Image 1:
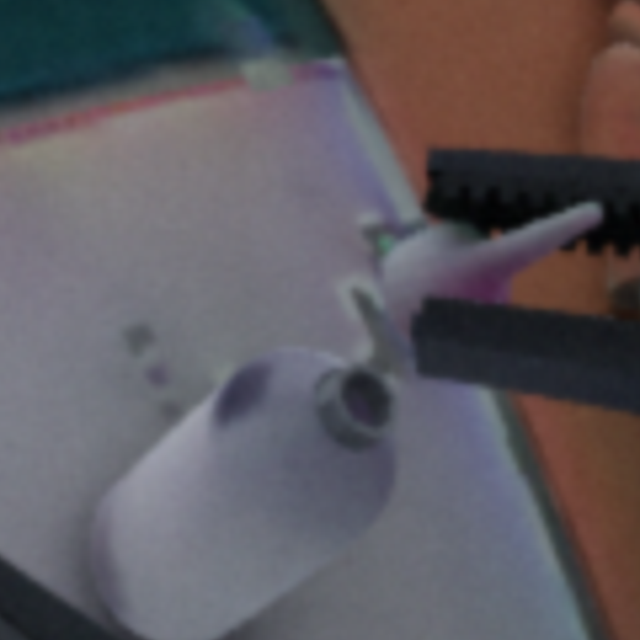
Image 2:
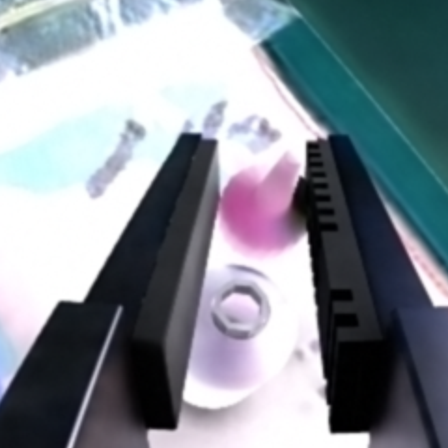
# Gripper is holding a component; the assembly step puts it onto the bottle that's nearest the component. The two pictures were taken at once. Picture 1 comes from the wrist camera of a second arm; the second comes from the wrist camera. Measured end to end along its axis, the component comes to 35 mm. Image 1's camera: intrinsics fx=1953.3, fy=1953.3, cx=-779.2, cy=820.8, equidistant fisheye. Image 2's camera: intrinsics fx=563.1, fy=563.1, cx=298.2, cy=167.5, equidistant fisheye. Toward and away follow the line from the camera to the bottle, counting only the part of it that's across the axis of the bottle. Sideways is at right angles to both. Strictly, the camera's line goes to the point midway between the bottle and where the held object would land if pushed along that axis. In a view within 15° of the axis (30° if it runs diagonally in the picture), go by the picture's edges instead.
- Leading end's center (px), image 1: (419, 300)
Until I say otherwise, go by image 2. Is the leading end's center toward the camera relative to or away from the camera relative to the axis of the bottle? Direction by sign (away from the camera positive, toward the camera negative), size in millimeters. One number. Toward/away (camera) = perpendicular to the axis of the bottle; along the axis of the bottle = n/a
8.1
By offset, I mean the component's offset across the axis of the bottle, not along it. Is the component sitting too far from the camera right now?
Yes
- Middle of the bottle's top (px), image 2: (241, 304)
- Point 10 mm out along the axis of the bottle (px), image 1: (400, 375)
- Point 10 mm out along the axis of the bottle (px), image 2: (244, 290)
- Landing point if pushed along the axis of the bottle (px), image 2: (248, 272)
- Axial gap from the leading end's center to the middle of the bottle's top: 28.2 mm
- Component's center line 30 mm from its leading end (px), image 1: (570, 226)
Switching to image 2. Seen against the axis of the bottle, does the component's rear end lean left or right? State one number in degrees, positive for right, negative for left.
3
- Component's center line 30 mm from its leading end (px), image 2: (285, 166)
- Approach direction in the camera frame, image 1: [0.01, 0.17, 0.99]
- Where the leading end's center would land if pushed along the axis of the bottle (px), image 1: (325, 374)
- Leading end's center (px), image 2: (260, 218)
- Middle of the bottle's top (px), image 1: (367, 399)
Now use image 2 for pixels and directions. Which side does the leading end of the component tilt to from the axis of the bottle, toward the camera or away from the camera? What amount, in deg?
Away, 12°
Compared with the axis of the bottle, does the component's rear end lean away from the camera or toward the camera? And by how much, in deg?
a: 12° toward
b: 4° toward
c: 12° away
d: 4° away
a
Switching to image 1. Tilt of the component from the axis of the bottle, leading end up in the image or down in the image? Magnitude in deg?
Up, 8°
